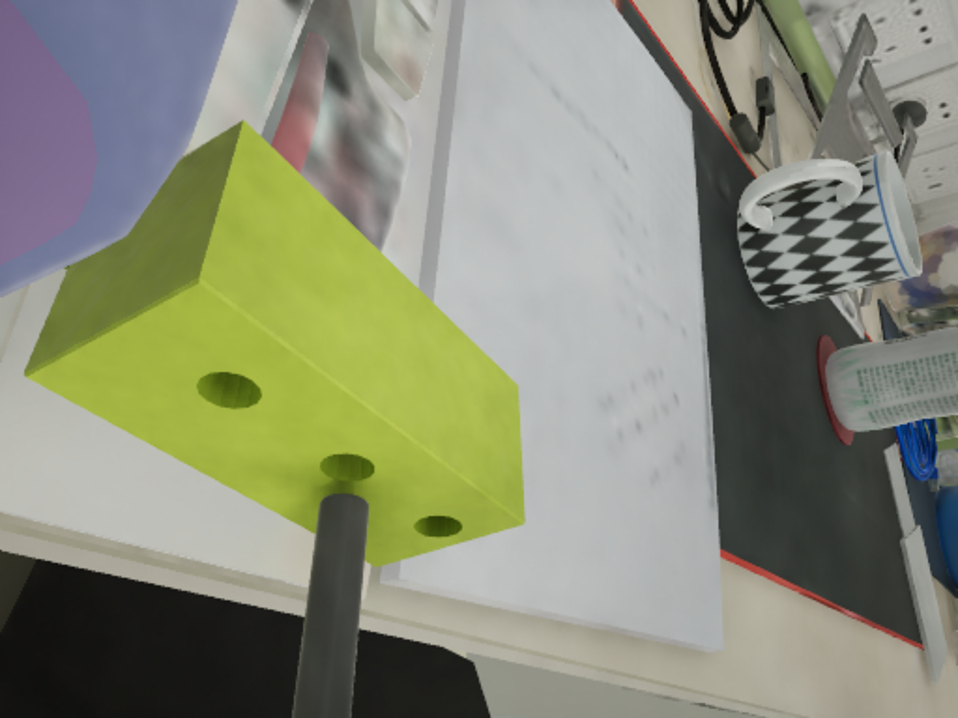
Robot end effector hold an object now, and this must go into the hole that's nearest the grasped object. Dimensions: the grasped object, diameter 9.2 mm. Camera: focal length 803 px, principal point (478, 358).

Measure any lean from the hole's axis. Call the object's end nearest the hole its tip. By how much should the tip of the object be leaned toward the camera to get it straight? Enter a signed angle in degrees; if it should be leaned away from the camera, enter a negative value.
-2°

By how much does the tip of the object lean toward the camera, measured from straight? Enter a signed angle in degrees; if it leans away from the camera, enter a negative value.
2°

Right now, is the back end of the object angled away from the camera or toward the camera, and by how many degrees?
Away from the camera, 2 degrees

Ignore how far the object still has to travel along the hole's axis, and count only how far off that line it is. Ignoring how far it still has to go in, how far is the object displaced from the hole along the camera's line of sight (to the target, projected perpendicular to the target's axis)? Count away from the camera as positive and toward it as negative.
+7.7 mm
